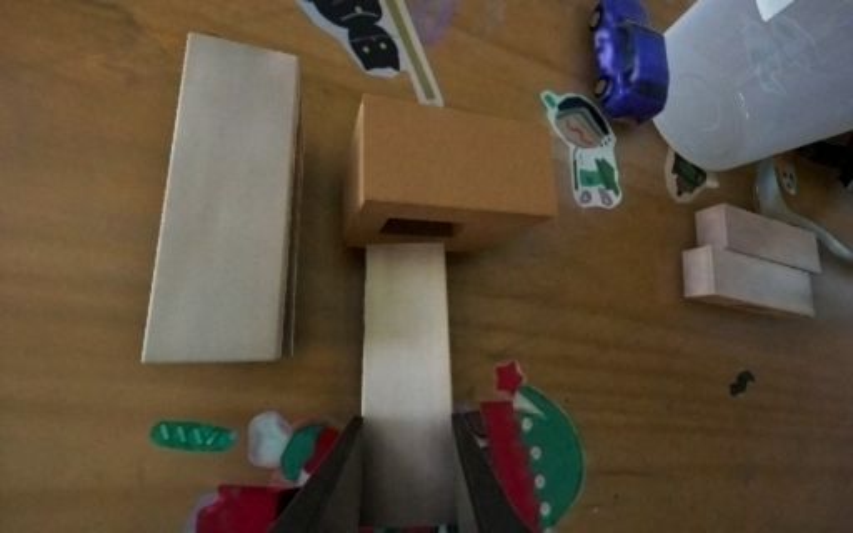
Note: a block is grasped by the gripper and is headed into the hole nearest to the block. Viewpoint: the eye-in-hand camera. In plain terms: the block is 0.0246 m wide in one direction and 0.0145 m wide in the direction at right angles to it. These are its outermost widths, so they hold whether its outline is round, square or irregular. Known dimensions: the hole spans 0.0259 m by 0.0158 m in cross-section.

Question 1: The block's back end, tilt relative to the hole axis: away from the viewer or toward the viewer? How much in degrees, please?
toward, 9 deg

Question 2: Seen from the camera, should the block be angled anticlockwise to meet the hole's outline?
No

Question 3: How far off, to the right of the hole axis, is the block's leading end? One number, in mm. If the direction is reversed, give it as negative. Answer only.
-6.0

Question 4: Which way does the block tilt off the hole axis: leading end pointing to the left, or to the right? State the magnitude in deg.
0 deg

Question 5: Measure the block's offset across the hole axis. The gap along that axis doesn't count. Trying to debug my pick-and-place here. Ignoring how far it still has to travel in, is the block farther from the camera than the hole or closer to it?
Farther

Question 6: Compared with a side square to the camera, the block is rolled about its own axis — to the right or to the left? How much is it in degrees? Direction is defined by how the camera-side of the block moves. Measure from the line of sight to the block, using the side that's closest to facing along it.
left, 1 deg

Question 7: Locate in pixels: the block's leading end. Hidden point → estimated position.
(405, 251)

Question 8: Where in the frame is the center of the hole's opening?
(424, 228)

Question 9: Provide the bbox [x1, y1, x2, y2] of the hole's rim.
[377, 217, 473, 237]

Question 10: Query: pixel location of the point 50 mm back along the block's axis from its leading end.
(408, 413)

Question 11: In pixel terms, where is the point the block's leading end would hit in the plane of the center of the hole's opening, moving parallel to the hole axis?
(405, 236)

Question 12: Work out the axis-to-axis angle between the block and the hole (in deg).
9 deg
